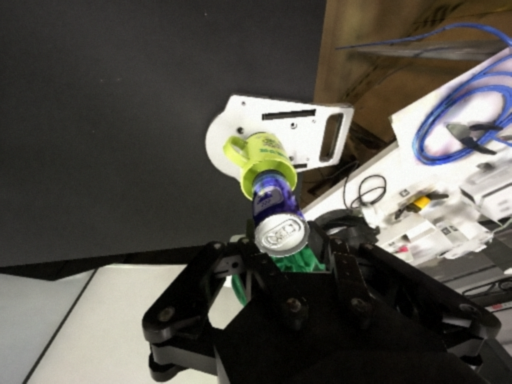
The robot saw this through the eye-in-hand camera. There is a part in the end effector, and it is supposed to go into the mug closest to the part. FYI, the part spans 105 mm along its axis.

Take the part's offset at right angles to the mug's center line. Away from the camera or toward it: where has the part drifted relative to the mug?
Toward it

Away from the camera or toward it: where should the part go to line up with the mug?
Away from it

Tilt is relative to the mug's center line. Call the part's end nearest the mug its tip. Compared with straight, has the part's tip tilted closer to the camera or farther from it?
Farther from the camera.
